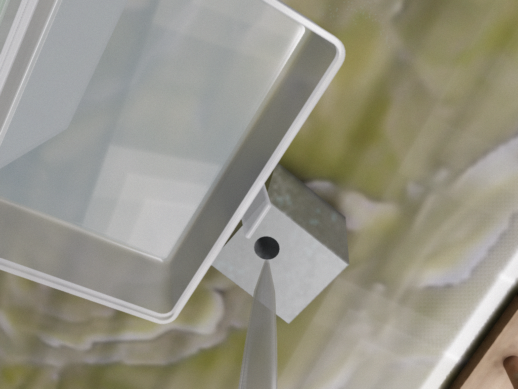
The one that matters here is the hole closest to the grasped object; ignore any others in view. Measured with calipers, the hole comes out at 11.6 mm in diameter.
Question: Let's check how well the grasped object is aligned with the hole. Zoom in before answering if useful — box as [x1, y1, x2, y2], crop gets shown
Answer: [220, 220, 320, 320]
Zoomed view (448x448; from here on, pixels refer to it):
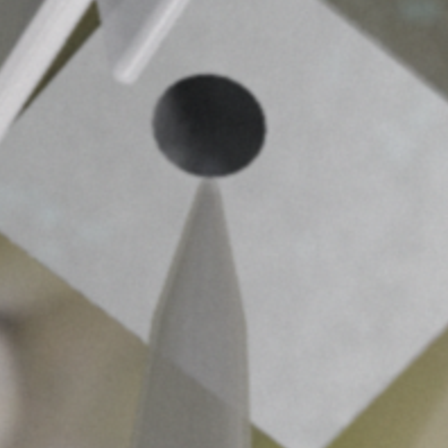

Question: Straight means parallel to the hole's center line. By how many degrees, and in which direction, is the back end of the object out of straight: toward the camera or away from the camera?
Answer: 8°, toward the camera

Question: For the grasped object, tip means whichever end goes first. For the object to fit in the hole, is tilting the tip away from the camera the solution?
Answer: No
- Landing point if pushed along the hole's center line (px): (210, 180)
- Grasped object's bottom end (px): (208, 186)
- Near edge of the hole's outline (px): (220, 75)

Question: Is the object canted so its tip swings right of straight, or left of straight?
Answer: Left
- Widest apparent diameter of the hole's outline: 115 px
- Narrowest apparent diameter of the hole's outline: 103 px
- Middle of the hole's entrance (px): (208, 126)

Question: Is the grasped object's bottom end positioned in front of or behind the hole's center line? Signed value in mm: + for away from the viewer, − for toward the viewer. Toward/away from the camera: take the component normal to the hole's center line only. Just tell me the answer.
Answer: 6

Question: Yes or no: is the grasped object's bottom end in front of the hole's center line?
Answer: No
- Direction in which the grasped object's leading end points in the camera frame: [0.04, -0.23, 0.97]
